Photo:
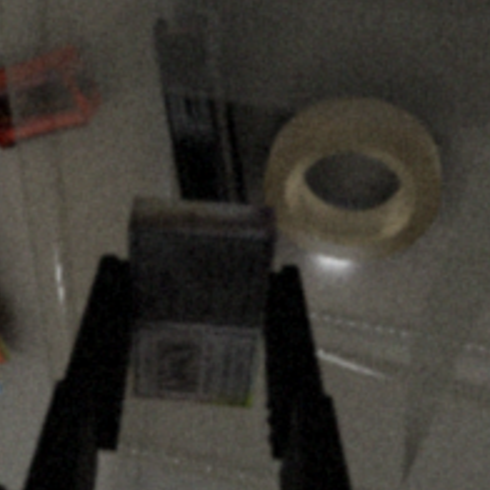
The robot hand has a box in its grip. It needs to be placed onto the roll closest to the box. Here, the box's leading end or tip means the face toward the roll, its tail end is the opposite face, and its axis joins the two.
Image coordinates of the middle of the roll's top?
[349, 197]
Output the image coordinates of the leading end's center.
[198, 294]
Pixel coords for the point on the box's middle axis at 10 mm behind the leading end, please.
[195, 325]
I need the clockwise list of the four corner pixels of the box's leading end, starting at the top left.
[134, 194], [276, 206], [251, 375], [135, 365]
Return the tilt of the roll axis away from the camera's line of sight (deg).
38°
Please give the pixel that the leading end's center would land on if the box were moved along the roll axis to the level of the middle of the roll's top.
[237, 169]
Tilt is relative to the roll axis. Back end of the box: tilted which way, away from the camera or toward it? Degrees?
Toward the camera, 4°
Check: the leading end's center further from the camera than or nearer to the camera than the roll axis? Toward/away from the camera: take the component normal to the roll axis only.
Nearer
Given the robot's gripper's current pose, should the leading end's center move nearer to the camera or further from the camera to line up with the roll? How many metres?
Further, 0.0018 m
